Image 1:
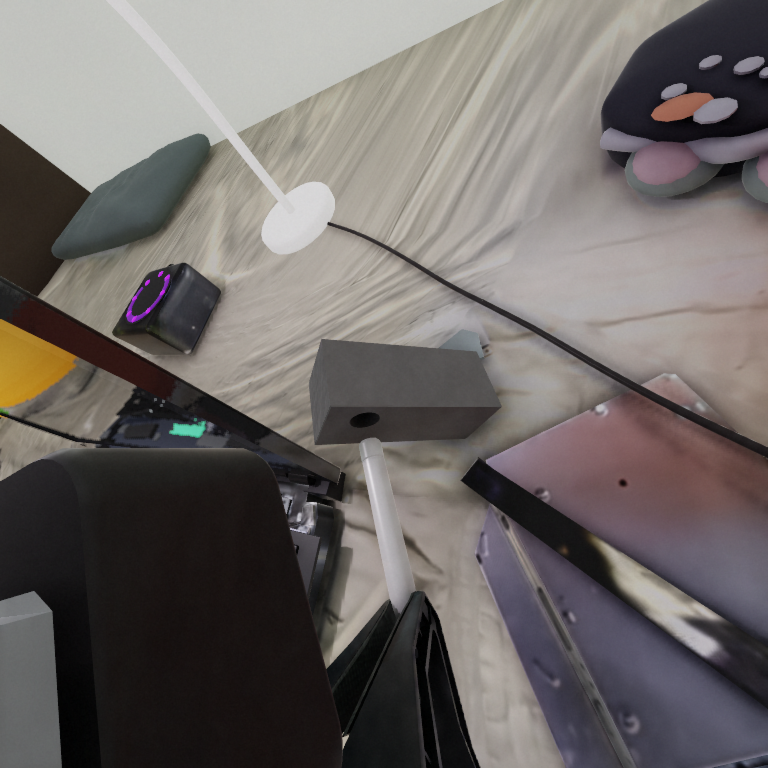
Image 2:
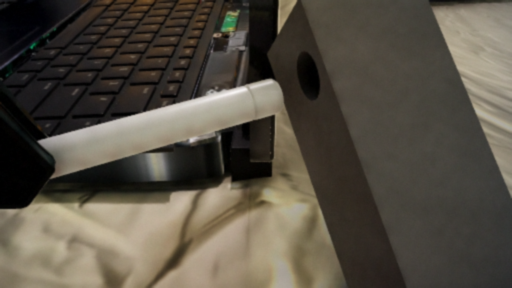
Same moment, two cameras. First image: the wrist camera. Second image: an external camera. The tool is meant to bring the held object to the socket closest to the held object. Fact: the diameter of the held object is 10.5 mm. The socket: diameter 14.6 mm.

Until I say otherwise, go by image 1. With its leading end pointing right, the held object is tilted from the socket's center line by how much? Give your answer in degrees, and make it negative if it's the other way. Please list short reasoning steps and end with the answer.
Leading end at x=369, y=441
50 mm back along its center line: x=394, y=555
If it were straight, that would be at x=391, y=555
The difference has a component of 2.7 px right
At about 2.52 px/mm, that's 2.7 / 2.52 = 1.1 mm
Its rear end leans asin(1.1 / 50) = 1° that way, so its leading end points left
Answer: -1

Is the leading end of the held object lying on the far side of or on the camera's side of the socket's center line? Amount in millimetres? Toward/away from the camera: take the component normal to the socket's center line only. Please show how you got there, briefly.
Image 1: leading end at x=369, y=441, socket at x=364, y=420
Image 2: leading end at x=278, y=94, socket at x=307, y=76
Let g be the gap along the axis, d the offset away from image 1's camera, and s the offset to the right in image 1
s ≈ 0.1 mm
In image 1 it looks 10.1 mm out along the axis: 0.89 g + 0.46 d = 10.1
In image 2 it looks 3.3 mm across the axis (down is positive): 0.64 d + 0.77 s = 3.3
Solving: g = 8.7 mm, d = 5.0 mm
Answer: 5.0 mm to the far side

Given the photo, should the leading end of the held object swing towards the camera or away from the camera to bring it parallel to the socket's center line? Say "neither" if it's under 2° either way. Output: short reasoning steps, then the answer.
If it were straight, the held object would be seen about 66° from end-on
It's seen about 67° from end-on
Its rear end leans 67 - 66 = 1° away from the camera, so its leading end points towards the camera
Answer: neither

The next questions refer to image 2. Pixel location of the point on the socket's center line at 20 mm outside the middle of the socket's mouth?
x=244, y=91

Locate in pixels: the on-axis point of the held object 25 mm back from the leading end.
x=198, y=117

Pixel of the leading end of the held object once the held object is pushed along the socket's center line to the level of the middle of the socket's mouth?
x=305, y=88

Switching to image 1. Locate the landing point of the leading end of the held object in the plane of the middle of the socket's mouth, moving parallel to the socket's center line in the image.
x=365, y=424

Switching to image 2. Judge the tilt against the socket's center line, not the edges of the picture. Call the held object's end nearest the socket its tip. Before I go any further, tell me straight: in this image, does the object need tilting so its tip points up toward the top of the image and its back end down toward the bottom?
No

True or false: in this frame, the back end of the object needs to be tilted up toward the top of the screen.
True
